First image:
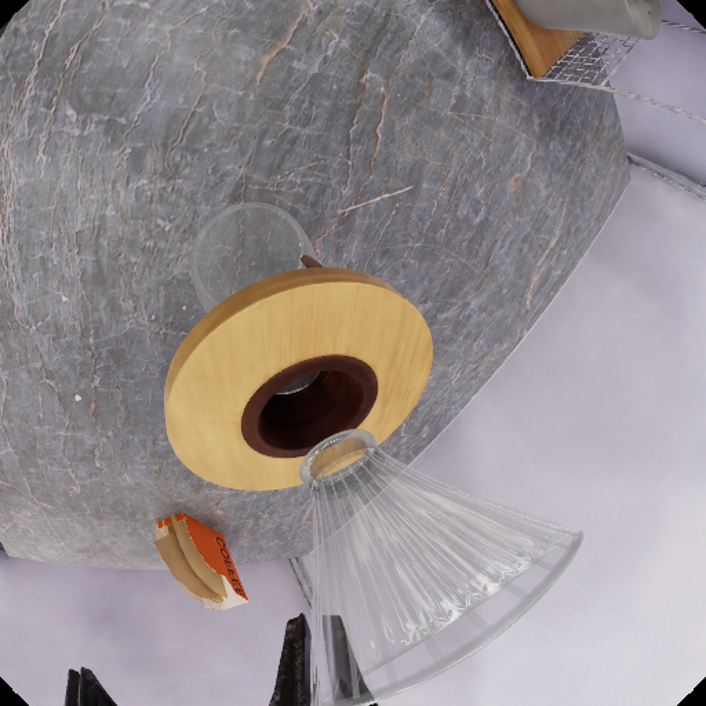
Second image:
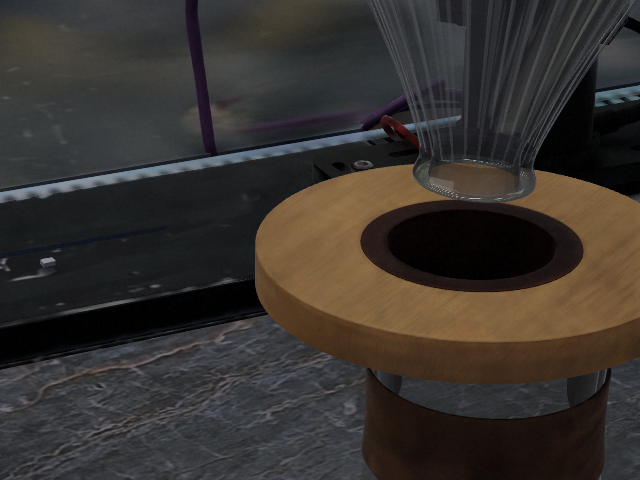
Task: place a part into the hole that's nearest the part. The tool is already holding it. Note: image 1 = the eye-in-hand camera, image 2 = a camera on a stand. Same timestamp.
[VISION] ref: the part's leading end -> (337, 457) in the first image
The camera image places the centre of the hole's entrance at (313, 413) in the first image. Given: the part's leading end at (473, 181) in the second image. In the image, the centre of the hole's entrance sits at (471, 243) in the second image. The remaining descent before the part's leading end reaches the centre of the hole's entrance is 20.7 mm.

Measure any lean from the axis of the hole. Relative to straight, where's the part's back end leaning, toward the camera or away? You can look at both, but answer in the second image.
It's leaning away from the camera.

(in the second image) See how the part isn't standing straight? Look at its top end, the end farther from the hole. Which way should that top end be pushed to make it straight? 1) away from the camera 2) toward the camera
2

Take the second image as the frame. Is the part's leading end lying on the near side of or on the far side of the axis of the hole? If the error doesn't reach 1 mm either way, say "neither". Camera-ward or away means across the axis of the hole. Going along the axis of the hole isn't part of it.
near side

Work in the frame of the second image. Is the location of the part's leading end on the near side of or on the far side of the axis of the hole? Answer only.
near side

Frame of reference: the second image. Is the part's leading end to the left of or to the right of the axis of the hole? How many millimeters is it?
left, 0.3 mm
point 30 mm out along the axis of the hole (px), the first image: (343, 471)
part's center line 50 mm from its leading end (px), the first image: (406, 564)
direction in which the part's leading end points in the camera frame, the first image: [-0.47, -0.55, 0.69]
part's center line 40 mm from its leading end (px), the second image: (489, 39)
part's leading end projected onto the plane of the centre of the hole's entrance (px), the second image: (470, 250)
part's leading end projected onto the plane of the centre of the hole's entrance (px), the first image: (317, 419)
